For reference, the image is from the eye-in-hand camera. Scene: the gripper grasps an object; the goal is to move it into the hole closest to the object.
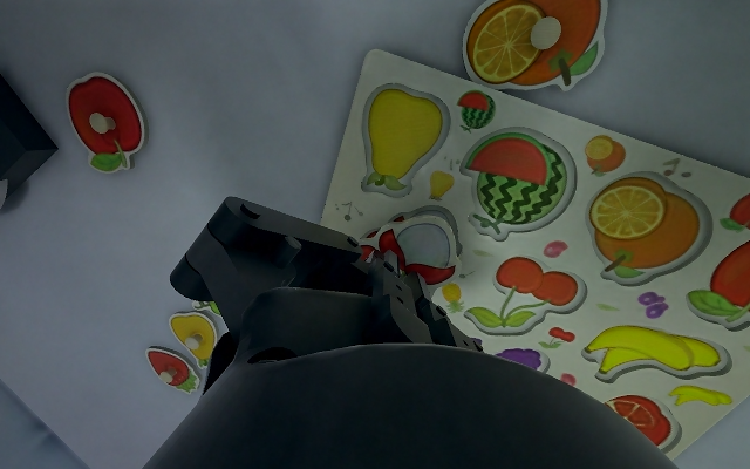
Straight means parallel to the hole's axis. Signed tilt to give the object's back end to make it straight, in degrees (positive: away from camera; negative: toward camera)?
-4°
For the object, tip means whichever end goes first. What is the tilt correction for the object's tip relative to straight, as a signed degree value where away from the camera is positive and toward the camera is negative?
+4°
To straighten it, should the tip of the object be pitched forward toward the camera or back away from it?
The tip should be pitched back away from the camera.
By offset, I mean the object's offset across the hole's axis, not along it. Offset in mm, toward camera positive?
2.7 mm
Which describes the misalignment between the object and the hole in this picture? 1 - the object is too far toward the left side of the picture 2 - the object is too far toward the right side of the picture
1
